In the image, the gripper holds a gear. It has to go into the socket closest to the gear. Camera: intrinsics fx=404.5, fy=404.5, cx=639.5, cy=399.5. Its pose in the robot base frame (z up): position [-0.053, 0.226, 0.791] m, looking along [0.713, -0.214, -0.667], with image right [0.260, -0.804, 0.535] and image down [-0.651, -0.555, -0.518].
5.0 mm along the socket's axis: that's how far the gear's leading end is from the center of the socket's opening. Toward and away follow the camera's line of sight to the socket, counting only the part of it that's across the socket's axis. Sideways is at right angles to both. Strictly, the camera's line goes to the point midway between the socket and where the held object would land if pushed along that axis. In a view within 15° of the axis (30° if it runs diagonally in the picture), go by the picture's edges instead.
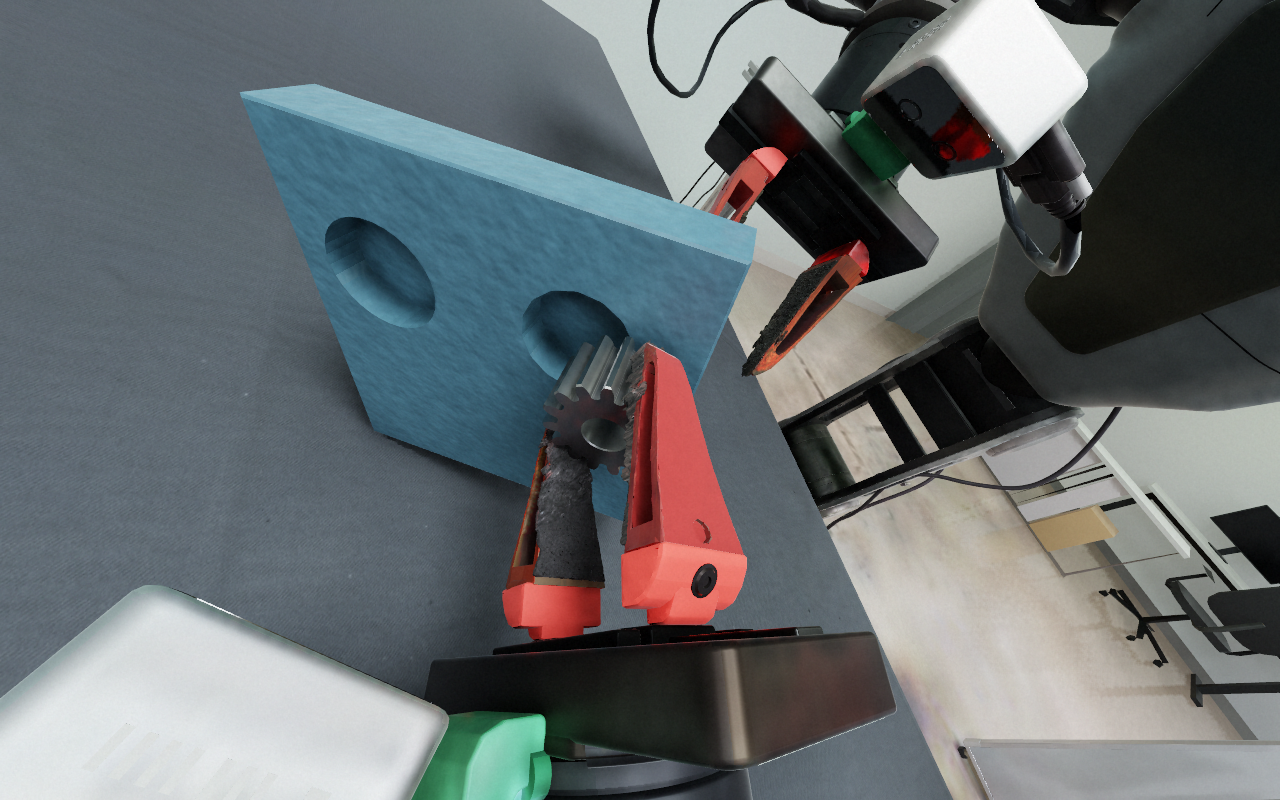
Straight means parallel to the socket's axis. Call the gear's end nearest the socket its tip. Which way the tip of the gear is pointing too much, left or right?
It points too much to the left.

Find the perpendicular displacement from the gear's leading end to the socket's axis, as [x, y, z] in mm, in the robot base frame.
[0.0, 21.4, -2.7]

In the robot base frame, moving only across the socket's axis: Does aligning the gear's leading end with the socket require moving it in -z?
Yes

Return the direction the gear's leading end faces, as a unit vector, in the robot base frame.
[1.00, 0.05, 0.01]

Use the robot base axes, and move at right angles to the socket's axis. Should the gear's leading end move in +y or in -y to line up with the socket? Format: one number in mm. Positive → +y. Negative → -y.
21.4

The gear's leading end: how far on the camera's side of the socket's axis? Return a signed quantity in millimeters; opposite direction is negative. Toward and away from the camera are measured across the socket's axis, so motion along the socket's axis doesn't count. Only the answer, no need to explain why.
-0.1

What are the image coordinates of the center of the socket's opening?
(576, 345)

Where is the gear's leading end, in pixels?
(624, 383)

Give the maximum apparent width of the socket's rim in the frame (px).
122 px

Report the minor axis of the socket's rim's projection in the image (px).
89 px

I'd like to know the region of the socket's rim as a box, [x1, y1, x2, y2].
[522, 290, 633, 391]

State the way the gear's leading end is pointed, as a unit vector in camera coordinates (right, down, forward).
[0.22, -0.68, 0.70]

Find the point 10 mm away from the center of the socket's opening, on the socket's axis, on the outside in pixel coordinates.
(566, 361)

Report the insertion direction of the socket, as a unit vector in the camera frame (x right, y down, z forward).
[0.26, -0.65, 0.71]

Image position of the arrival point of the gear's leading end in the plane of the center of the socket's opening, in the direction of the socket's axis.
(628, 375)

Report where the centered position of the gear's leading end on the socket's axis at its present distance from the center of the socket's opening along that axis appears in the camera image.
(571, 353)
